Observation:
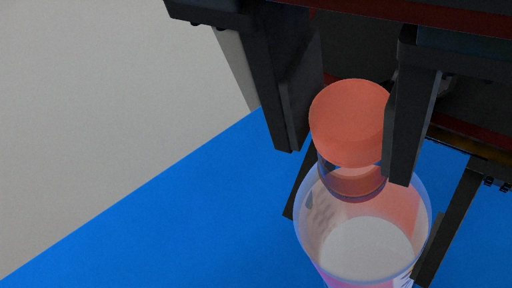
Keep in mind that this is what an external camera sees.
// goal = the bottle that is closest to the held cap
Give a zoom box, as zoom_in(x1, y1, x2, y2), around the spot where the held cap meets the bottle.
zoom_in(250, 80, 410, 240)
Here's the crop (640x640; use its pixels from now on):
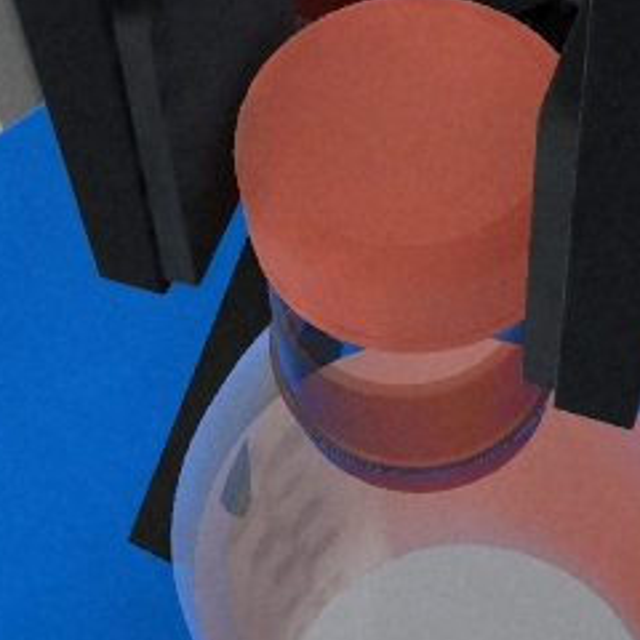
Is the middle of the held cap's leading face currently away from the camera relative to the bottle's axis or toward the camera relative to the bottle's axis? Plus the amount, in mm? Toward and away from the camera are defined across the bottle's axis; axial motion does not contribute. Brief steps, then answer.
Leading end at (413, 213), bottle at (404, 273)
Gap along the axis ≈ 4.9 mm
Pushed straight on, it lands at (416, 239)
Its miss has a component of 32.7 px away from the camera
Scale that way ≈ 9.5 px/mm
Offset = 32.7 / 9.5 = 3.4 mm
=> 3.4 mm away
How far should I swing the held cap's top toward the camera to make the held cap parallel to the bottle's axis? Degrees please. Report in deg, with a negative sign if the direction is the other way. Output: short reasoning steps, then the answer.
If it were straight, the held cap would be seen about 29° from end-on
It's seen about 31° from end-on
Its top leans 31 - 29 = 2° away from the camera, so its leading end points toward the camera
=> 2
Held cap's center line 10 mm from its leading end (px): (409, 153)
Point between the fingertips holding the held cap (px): (403, 217)
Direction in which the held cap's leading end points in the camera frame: [0.20, 0.50, 0.84]
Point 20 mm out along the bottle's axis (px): (388, 164)
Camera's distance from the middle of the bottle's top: 18.3 cm
